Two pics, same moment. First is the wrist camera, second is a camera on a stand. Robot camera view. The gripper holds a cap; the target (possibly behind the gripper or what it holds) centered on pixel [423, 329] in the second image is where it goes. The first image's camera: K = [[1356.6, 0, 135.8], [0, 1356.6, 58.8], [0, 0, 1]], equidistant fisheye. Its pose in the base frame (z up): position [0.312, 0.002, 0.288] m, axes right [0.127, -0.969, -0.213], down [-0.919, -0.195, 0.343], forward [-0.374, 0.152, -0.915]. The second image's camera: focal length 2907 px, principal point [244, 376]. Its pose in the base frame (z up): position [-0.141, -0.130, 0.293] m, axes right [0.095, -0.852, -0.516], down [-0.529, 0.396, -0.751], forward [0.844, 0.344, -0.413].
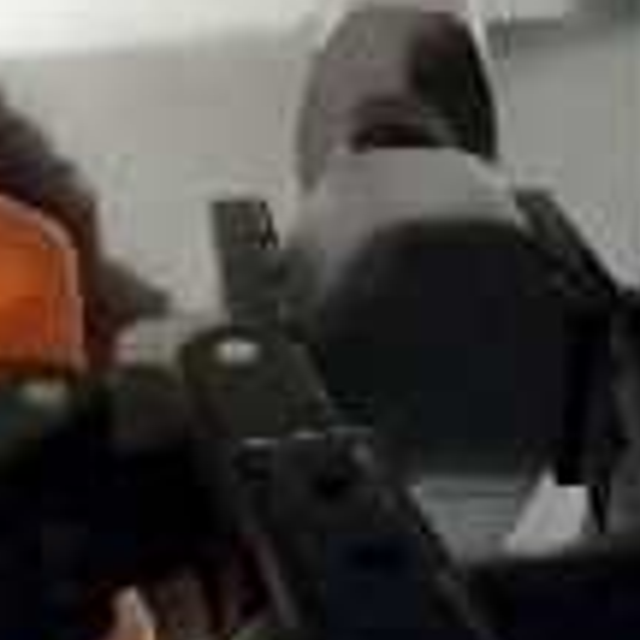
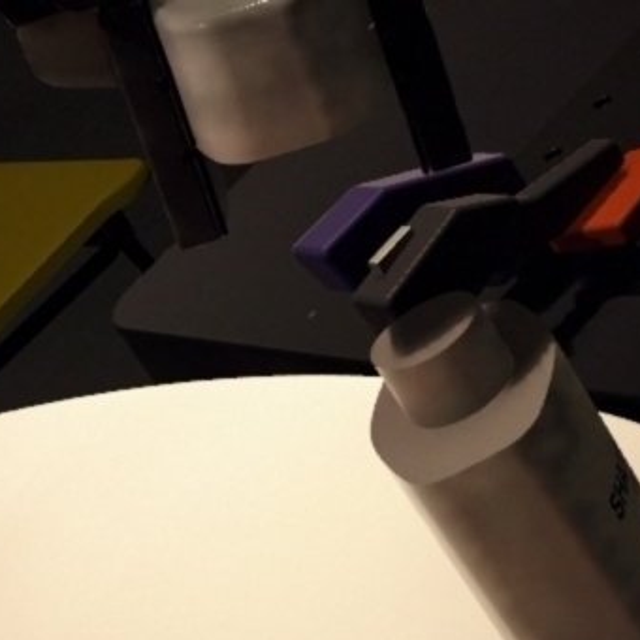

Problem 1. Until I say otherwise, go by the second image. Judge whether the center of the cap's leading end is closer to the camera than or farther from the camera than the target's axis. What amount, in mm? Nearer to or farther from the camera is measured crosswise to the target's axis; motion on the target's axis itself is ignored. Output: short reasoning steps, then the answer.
The second image: leading end at [291, 96], target at [423, 329]
The first image: leading end at [396, 325], target at [392, 179]
Let g be the gap along the axis, d the offset away from the second image's camera, and s the offset to the right in the second image
s ≈ 2.3 mm
In the second image it looks 37.9 mm out along the axis: 0.9 g + 0.43 d = 37.9
In the first image it looks 17.3 mm out along the axis: 0.43 g - 0.89 d - 0.18 s = 17.3
Solving: g = 41.9 mm, d = 0.4 mm
So: farther, 0.4 mm
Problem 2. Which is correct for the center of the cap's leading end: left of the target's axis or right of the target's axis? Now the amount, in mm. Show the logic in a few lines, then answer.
Leading end at [291, 96], target at [423, 329]
Gap along the axis ≈ 41.9 mm
Pushed straight on, it lands at [436, 320]
Its miss has a component of 15.5 px right
Scale that way ≈ 6.79 px/mm
Offset = 15.5 / 6.79 = 2.3 mm
So: right, 2.3 mm
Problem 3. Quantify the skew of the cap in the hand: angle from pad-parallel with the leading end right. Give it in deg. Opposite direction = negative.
0
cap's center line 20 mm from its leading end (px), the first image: [430, 414]
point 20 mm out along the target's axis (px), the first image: [386, 242]
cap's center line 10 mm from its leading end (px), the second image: [270, 31]
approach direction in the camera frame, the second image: [0.52, 0.75, 0.41]
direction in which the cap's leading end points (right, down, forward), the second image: [0.31, 0.86, 0.40]
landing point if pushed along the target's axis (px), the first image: [408, 176]
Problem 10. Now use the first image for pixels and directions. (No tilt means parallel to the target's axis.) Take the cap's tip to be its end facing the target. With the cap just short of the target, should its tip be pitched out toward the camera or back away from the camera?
Out toward the camera
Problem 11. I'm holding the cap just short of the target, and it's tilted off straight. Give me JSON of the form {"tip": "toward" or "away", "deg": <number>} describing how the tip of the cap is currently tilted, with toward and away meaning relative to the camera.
{"tip": "away", "deg": 4}
